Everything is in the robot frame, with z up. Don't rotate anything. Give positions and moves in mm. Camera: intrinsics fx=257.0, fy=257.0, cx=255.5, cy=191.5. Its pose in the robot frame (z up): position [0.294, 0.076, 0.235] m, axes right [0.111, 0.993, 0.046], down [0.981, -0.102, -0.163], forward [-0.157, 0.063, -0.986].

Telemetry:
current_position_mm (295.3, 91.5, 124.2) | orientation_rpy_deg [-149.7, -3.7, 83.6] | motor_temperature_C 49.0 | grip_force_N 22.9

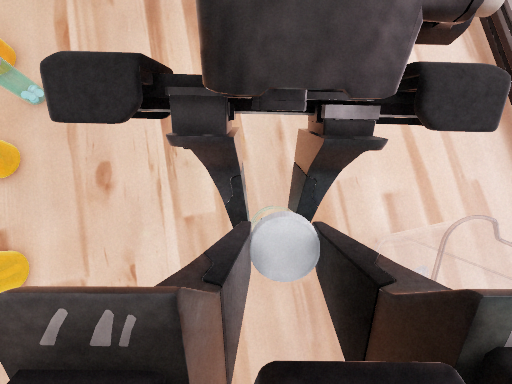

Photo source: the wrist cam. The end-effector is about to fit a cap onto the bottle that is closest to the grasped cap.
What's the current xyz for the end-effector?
(295.3, 91.5, 124.2)
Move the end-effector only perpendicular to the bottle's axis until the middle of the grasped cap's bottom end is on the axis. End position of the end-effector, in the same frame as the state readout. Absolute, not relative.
(291.2, 90.8, 124.2)
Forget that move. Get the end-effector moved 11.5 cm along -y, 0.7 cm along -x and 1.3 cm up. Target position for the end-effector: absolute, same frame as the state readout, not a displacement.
(288.3, -23.5, 137.2)
